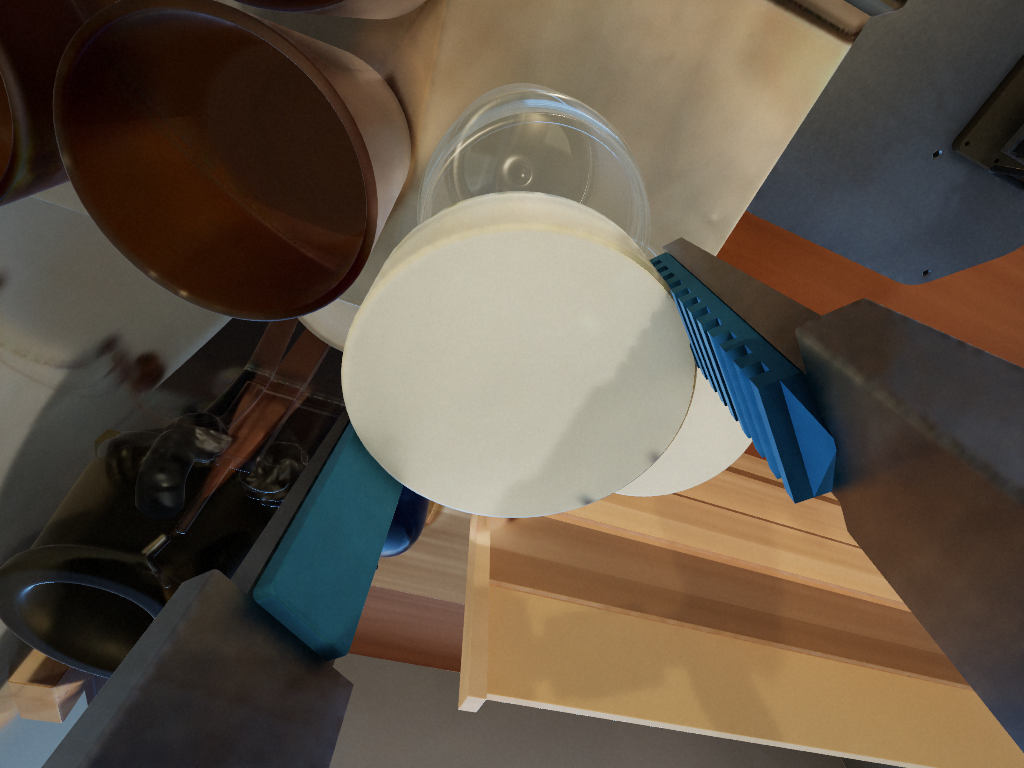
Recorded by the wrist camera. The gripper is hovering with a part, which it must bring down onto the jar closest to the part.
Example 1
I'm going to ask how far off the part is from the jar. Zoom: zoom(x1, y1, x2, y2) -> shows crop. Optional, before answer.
zoom(220, 0, 830, 610)
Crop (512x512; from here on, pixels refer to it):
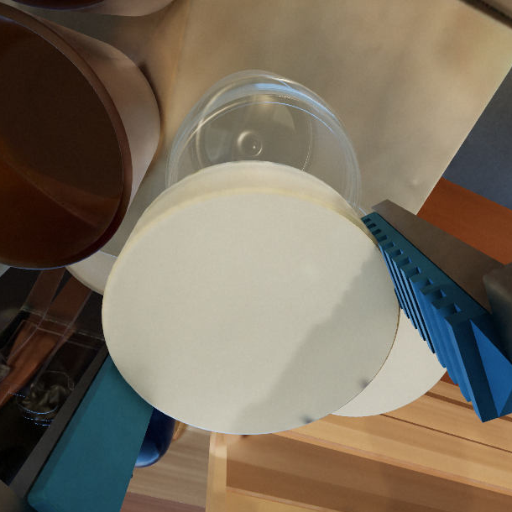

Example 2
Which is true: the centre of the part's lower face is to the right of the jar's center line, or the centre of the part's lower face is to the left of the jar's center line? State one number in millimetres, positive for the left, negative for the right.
+6.8

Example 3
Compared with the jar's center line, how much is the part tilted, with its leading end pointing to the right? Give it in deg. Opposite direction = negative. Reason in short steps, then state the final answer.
Leading end at (248, 289)
20 mm back along its center line: (252, 336)
If it were straight, that would be at (251, 335)
The difference has a component of 0.6 px to the right
At about 4.8 px/mm, that's 0.6 / 4.8 = 0.1 mm
Its tail end leans asin(0.1 / 20) = 0° that way
=> 0

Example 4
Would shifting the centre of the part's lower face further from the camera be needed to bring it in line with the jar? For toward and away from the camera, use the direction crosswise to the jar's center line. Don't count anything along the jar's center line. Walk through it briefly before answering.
Leading end at (248, 289), jar at (264, 204)
Gap along the axis ≈ 26.1 mm
Pushed straight on, it lands at (246, 247)
Its miss has a component of 40.1 px further from the camera
Scale that way ≈ 3.26 px/mm
Offset = 40.1 / 3.26 = 12.3 mm
=> No
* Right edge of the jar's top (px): (362, 191)
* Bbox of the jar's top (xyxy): [167, 93, 361, 289]
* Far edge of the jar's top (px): (272, 289)
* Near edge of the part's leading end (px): (230, 161)
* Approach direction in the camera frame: [-0.02, -0.55, 0.83]
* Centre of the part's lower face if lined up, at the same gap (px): (271, 239)
